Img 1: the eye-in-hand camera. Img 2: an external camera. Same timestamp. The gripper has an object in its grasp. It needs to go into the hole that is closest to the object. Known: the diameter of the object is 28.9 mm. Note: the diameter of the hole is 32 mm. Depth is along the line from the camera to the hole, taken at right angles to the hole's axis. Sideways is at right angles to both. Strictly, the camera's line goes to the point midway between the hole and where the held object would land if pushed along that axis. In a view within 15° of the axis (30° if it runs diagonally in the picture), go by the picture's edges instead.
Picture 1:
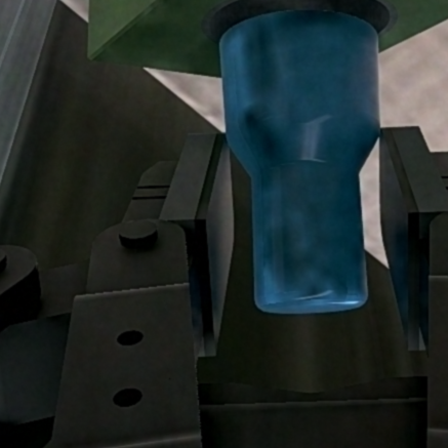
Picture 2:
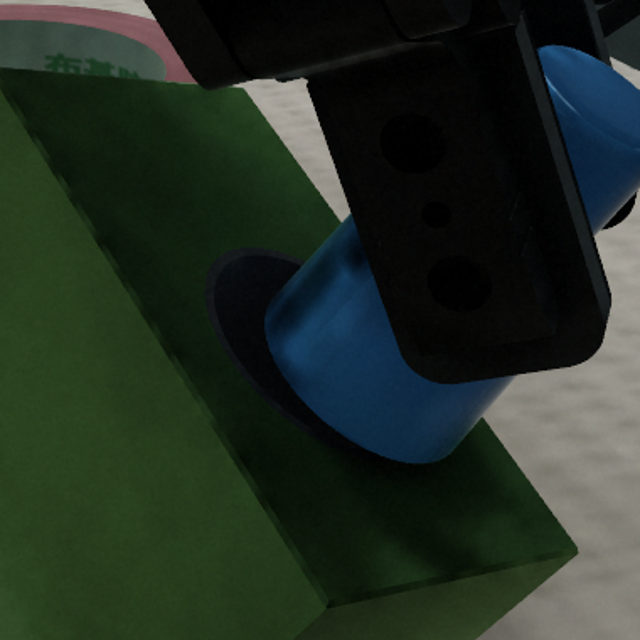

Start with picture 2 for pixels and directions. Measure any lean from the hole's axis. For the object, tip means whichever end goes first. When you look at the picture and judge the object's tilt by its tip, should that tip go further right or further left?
The tip should go further left.
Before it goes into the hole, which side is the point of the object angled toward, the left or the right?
It's angled toward the right.
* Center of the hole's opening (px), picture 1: [299, 24]
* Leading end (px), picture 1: [298, 41]
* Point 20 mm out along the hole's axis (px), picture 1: [305, 133]
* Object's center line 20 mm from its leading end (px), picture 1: [303, 147]
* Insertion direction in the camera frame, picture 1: [-0.05, -0.95, 0.32]
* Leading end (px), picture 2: [362, 373]
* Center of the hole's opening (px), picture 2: [320, 350]
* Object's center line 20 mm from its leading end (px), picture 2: [458, 264]
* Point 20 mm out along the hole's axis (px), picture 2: [419, 244]
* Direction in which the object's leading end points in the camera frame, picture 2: [-0.45, 0.68, 0.58]
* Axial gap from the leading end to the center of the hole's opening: 1.2 mm
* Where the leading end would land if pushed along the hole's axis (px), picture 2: [356, 379]
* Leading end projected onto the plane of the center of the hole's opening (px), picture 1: [298, 35]
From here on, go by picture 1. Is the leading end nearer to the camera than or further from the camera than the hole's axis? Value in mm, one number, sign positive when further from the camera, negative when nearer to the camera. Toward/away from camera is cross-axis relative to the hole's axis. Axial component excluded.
5.7
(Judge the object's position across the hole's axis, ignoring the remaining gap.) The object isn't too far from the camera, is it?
Yes, it is.
